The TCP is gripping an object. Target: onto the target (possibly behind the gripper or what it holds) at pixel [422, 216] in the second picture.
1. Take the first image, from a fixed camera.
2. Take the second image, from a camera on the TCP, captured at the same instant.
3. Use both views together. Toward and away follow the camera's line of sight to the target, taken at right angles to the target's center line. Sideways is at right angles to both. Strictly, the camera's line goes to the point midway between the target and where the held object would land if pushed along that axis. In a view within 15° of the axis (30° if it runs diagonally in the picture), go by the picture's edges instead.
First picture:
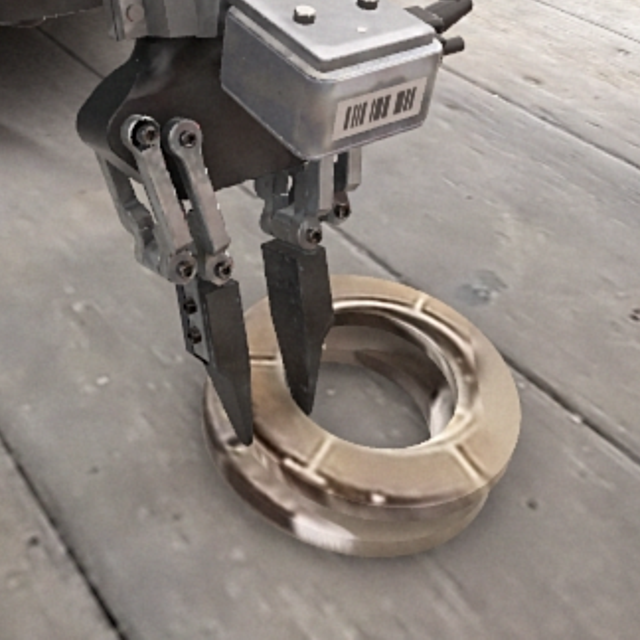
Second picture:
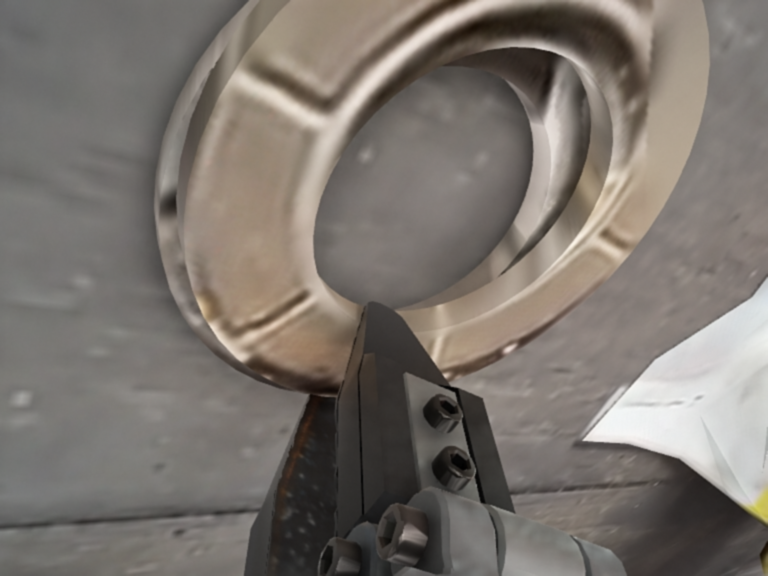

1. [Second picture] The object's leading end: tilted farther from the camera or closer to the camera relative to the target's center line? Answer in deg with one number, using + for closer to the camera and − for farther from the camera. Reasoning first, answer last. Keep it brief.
If it were straight, the object would be seen about 42° from end-on
It's seen about 45° from end-on
Its back end leans 45 - 42 = 3° farther from the camera, so its leading end points closer to the camera
Answer: 3

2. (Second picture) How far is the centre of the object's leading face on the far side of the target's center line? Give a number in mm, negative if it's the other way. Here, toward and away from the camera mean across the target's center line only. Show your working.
The second picture: leading end at x=454, y=192, target at x=422, y=216
The first picture: leading end at x=366, y=388, target at x=347, y=410
Let g be the gap along the axis, d the offset away from the second picture's camera, and s the offset to the right in the second picture
s ≈ 7.7 mm
In the second picture it looks 0.4 mm out along the axis: 0.67 g + 0.74 d - 0.03 s = 0.4
In the first picture it looks 8.9 mm out along the axis: 0.71 g - 0.62 d + 0.32 s = 8.9
Solving: g = 5.5 mm, d = -4.1 mm
Answer: -4.1

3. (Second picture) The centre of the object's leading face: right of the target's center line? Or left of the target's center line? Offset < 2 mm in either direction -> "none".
right

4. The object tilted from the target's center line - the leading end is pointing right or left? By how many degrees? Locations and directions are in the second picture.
2 degrees right

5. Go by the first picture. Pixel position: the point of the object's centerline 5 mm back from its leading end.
x=368, y=378

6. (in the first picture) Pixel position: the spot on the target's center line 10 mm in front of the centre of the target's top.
x=351, y=389

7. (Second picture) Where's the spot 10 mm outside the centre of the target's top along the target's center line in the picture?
x=444, y=242

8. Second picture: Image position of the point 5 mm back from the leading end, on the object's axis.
x=466, y=207

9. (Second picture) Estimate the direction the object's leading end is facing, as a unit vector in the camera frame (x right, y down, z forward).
[-0.38, -0.64, 0.66]

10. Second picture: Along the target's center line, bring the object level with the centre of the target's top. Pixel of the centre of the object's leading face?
x=441, y=179

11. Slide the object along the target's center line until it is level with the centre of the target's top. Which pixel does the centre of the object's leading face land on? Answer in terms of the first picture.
x=364, y=399

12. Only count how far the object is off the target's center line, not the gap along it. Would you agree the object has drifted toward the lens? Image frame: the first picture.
No

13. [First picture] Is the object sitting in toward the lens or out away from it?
out

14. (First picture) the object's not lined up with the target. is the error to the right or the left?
to the right
